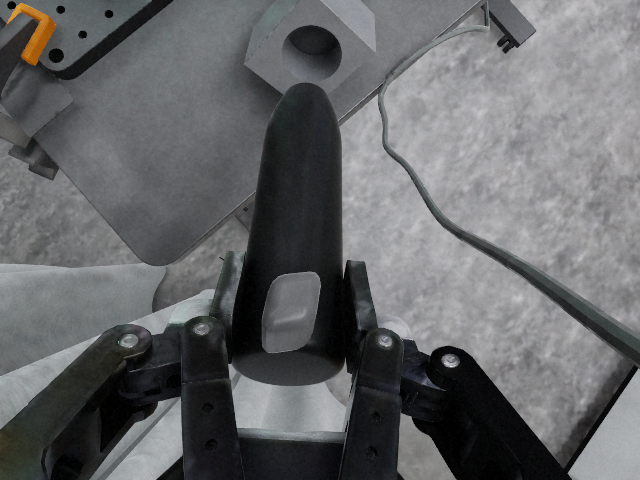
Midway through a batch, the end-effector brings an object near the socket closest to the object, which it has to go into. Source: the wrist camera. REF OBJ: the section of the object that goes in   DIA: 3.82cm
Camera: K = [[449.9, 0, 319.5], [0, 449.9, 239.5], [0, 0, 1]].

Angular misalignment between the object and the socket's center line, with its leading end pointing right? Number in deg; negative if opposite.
-1

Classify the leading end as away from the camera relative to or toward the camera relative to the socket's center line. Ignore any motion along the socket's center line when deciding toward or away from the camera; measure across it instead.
Toward

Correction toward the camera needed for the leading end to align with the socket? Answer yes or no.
No
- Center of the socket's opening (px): (311, 55)
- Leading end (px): (306, 101)
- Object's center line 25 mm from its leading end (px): (303, 131)
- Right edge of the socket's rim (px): (341, 59)
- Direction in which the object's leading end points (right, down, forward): [0.03, -0.80, 0.60]
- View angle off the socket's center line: 31°
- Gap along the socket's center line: 63.0 mm
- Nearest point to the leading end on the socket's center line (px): (304, 116)
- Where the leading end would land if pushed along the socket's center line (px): (312, 39)
